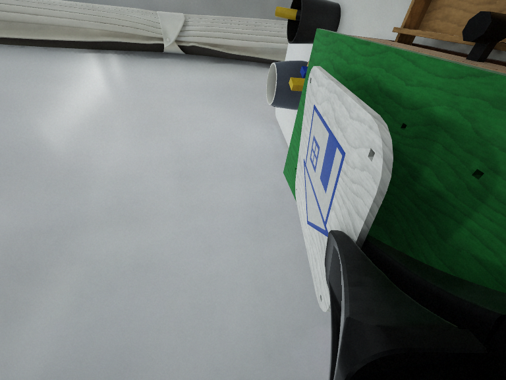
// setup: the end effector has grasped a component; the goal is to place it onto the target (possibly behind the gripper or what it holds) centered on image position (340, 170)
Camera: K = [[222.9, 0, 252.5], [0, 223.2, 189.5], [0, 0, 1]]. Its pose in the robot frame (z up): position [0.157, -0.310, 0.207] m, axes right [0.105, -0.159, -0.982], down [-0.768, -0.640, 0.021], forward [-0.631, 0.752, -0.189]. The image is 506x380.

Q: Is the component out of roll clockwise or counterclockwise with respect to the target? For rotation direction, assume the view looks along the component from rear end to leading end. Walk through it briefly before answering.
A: Across its leading end, its midline runs from [308, 239] to [340, 82]
Matched to the target, that would run from [307, 237] to [341, 83]
So it's rolled about 2° counterclockwise
Answer: counterclockwise
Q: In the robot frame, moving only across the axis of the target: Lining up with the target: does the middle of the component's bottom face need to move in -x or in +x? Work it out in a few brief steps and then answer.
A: Move down in the image ≈ -8.0 mm, along [-0.81, -0.59, 0.00]
Move away from the camera ≈ 19.1 mm, along [-0.59, 0.81, 0.00]
x: -8.0 × -0.81 + 19.1 × -0.59 = -4.8 mm
Answer: -x
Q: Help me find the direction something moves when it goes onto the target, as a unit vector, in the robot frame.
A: [0.00, 0.00, -1.00]
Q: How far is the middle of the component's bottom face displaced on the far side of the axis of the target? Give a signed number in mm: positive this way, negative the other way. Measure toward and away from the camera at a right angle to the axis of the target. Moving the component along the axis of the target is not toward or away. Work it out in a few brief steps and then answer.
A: Leading end at [320, 180], target at [340, 170]
Gap along the axis ≈ 27.3 mm
Pushed straight on, it lands at [354, 180]
Its miss has a component of 14.9 px towards the camera
Scale that way ≈ 0.78 px/mm
Offset = 14.9 / 0.78 = 19.1 mm
Answer: -19.1
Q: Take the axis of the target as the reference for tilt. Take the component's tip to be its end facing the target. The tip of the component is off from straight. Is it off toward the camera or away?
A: toward
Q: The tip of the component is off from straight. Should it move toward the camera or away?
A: away
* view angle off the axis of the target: 58°
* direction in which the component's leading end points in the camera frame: [1.00, -0.01, -0.02]
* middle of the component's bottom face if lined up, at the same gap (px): [308, 170]
